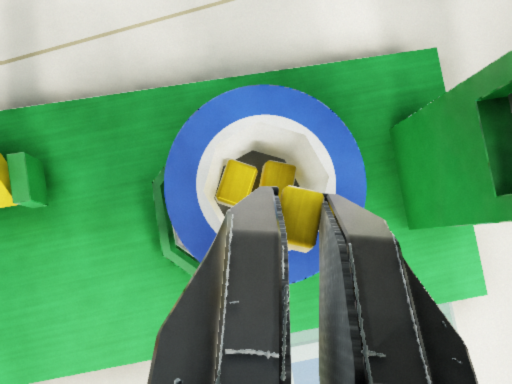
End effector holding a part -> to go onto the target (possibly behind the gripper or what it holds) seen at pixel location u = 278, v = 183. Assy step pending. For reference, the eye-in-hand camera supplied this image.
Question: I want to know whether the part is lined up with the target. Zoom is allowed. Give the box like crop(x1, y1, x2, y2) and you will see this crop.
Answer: crop(180, 110, 410, 340)
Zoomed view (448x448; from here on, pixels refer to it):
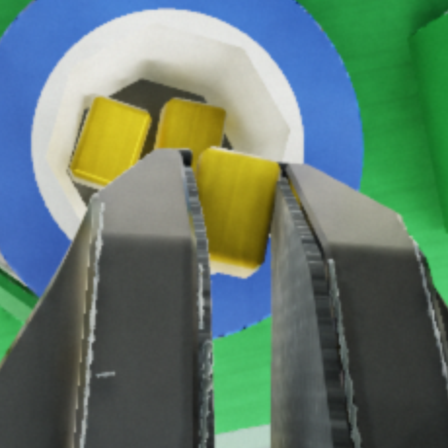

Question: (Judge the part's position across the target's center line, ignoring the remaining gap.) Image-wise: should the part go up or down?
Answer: Up

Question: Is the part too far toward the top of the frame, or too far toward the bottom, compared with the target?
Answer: Too far toward the bottom

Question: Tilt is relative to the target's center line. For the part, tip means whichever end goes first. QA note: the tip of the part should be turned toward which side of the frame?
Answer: Left

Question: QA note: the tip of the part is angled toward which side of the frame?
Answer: Right

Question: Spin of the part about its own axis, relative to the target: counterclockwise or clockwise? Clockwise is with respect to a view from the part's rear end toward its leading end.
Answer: Clockwise

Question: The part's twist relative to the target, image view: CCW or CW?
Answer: CW

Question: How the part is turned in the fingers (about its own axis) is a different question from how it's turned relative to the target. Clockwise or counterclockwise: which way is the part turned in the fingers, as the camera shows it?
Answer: clockwise

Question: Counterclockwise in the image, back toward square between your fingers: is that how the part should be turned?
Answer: Yes

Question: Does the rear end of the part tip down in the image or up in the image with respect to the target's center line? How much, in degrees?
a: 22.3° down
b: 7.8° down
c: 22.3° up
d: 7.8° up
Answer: d

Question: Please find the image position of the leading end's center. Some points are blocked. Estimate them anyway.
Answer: (225, 220)

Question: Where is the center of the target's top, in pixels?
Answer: (191, 142)

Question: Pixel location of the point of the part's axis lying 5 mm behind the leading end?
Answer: (230, 211)

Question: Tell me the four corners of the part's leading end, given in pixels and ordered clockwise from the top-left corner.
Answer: (197, 160), (274, 177), (254, 281), (175, 264)

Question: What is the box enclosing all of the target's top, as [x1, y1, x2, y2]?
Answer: [152, 94, 230, 192]

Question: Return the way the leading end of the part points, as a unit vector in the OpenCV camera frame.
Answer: [-0.02, 0.23, 0.97]

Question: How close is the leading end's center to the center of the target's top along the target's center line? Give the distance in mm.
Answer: Can't tell exactly when looking along the axis: about 19 to 34 mm. A side view would help.

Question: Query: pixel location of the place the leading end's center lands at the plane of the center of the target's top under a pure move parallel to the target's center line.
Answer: (192, 229)

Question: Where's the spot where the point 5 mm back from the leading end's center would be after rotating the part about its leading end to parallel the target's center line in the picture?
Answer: (233, 218)
